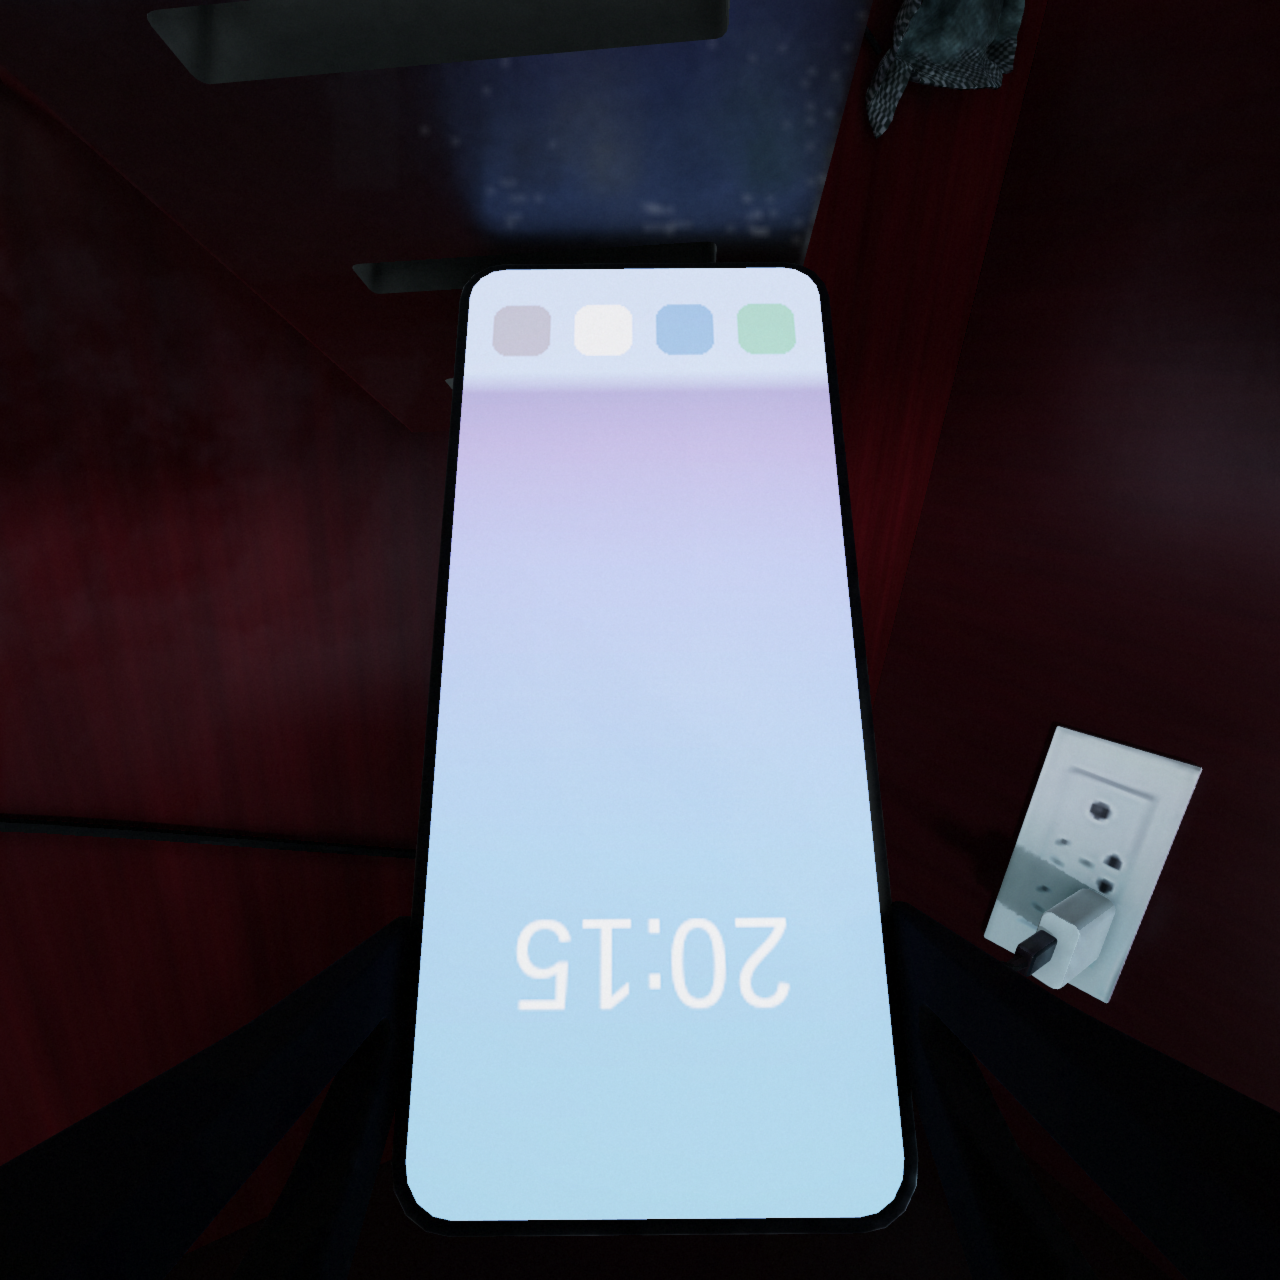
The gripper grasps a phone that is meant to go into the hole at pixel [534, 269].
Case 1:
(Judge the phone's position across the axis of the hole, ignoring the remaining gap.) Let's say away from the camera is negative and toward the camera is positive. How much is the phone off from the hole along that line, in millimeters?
+4 mm
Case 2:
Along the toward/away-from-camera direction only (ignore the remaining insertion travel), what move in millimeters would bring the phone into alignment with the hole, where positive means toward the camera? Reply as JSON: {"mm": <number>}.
{"mm": -4}
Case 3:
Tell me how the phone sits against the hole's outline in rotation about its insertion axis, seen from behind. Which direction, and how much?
Clockwise, 4.7 degrees
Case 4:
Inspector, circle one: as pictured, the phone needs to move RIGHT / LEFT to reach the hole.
Left
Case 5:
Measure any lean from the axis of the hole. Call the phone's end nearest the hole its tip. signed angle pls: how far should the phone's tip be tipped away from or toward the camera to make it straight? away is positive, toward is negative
-11.6°
